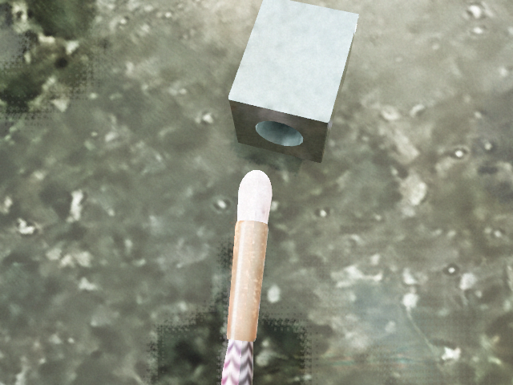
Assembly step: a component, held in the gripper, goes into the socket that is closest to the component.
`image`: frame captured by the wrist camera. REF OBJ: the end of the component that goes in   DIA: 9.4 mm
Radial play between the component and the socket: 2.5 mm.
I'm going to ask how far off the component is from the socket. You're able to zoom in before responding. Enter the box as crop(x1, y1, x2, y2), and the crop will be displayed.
crop(120, 40, 380, 300)
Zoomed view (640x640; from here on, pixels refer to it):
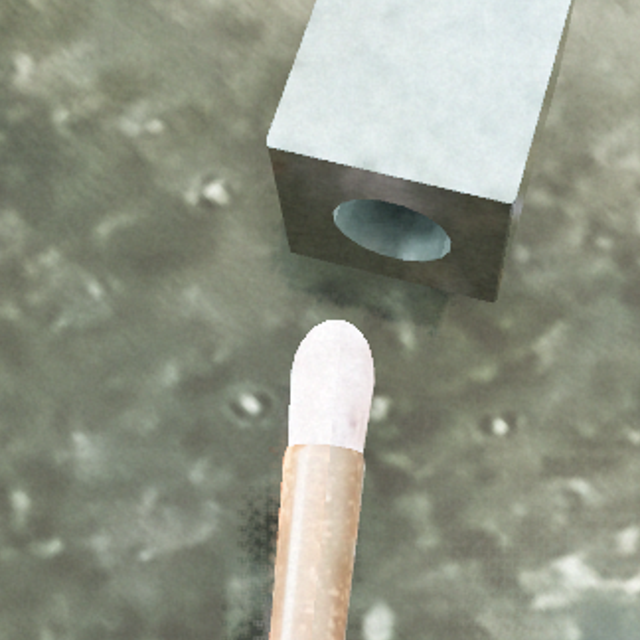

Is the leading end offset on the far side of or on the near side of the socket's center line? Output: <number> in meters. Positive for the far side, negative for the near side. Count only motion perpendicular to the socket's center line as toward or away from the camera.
-0.0002

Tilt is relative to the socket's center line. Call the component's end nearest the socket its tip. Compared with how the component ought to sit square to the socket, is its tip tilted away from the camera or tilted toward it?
Toward it

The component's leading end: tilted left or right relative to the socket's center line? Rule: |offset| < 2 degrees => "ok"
Left

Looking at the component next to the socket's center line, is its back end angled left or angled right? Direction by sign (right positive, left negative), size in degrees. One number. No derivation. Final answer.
+11.6
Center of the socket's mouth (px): (391, 231)
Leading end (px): (338, 321)
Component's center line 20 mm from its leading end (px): (321, 491)
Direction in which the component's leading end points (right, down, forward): [0.09, -0.96, 0.26]
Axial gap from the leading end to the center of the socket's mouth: 0.0130 m
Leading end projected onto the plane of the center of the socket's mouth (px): (369, 223)
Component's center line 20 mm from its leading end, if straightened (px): (286, 482)
